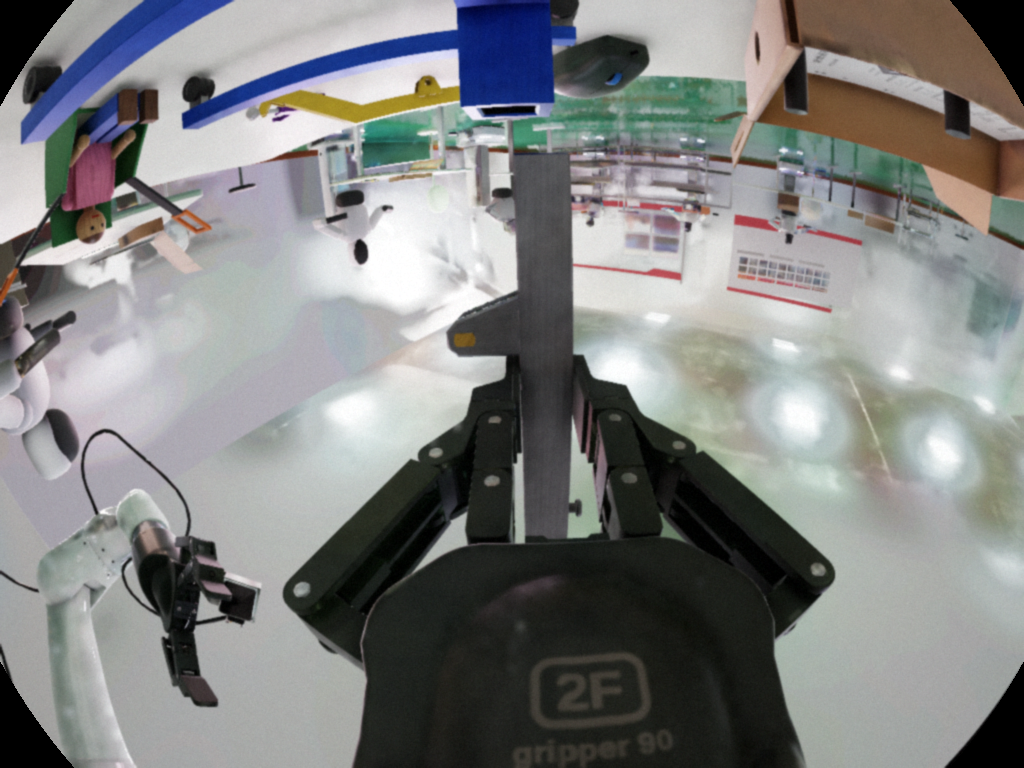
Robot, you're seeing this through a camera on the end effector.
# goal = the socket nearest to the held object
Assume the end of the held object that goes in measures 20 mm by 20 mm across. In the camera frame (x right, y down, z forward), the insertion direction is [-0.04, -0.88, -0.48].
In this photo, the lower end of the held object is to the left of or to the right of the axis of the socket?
right
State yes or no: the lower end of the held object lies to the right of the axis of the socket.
yes
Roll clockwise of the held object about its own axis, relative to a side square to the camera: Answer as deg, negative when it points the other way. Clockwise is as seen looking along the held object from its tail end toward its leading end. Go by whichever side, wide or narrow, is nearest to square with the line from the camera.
+3
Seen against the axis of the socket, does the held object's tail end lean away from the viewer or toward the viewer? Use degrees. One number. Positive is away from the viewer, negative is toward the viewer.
-9
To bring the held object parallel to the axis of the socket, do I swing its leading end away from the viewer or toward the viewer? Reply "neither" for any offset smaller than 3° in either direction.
toward
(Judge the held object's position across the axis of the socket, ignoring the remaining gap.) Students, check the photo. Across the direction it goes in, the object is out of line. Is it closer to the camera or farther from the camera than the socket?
Closer
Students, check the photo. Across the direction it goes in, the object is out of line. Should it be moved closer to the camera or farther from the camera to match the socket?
Farther
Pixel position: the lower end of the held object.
(540, 158)
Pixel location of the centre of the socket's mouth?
(509, 111)
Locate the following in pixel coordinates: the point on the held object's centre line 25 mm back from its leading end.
(542, 222)
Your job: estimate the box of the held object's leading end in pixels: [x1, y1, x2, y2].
[512, 152, 570, 163]
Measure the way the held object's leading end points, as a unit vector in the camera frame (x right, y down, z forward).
[-0.04, -0.94, -0.34]
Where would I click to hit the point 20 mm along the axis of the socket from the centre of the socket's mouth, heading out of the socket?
(511, 160)
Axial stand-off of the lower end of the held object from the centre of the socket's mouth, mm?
19 mm
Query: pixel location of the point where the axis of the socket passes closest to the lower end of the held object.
(511, 159)
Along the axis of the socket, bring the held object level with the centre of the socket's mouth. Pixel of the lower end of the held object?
(538, 109)
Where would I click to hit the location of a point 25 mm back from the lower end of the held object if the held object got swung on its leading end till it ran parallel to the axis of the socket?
(541, 222)
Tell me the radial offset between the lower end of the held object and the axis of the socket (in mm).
11
